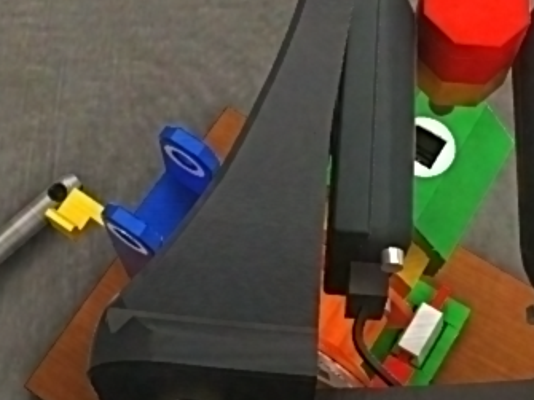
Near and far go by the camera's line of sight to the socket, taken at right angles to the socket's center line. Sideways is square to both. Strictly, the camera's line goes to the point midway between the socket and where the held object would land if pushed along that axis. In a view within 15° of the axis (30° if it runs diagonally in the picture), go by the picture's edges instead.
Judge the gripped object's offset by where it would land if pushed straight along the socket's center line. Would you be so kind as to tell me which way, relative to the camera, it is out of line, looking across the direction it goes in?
Toward the camera

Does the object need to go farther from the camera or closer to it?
Farther from the camera, by 2.8 mm.

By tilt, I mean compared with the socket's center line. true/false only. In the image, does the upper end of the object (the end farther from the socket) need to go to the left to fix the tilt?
false

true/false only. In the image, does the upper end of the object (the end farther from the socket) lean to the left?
true

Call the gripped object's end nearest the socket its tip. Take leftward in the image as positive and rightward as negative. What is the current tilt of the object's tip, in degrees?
-2°
